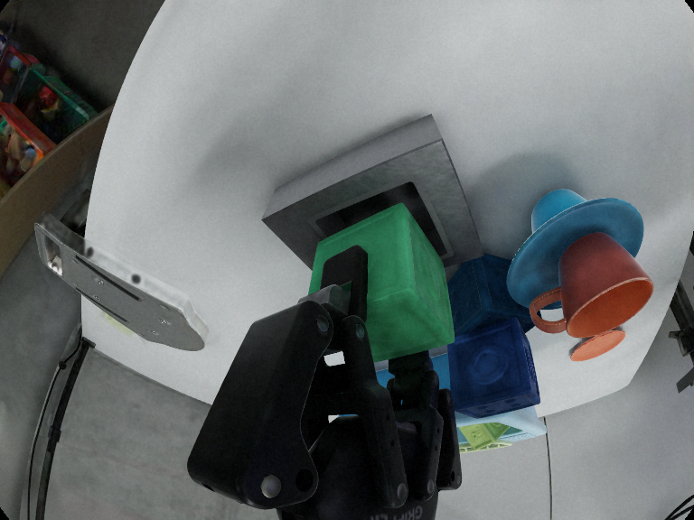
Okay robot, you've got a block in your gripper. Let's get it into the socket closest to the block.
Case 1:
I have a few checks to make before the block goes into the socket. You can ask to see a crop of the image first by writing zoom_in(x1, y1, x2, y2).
zoom_in(270, 130, 520, 380)
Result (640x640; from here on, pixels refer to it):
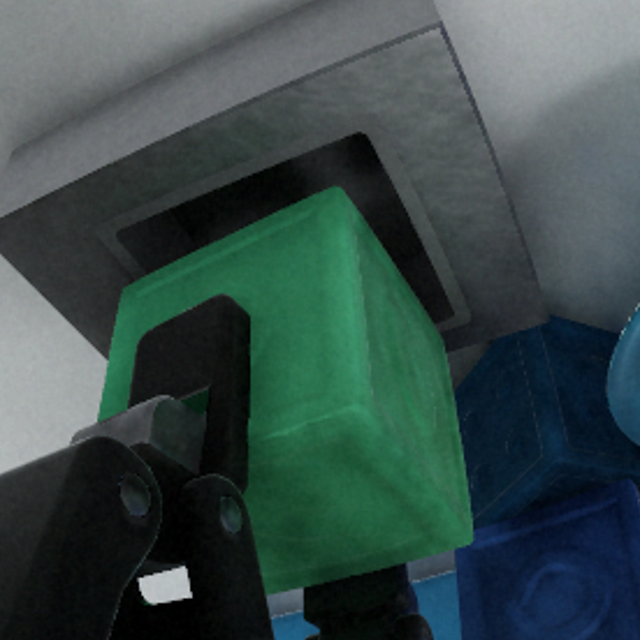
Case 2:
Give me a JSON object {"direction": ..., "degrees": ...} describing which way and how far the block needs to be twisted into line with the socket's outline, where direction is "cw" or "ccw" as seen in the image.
{"direction": "cw", "degrees": 4}
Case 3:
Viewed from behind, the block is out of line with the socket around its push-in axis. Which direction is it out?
Counterclockwise
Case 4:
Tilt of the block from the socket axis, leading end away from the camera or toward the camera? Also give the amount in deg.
0 deg
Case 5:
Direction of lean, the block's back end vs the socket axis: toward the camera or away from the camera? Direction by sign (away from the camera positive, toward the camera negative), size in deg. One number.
0
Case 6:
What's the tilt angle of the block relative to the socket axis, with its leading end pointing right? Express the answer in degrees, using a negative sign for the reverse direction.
-1
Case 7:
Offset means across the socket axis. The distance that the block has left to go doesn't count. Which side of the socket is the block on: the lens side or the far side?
the far side
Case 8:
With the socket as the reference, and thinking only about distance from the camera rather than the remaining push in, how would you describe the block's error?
Further from the camera than the target
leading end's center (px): (288, 312)
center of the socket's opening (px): (293, 276)
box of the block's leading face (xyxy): [119, 178, 444, 409]
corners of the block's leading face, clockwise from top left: (119, 285), (339, 178), (444, 337), (250, 409)
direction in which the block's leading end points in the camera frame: [0.06, -0.74, 0.66]
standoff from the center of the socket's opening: 2.2 mm
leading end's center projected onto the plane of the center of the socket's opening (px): (288, 304)
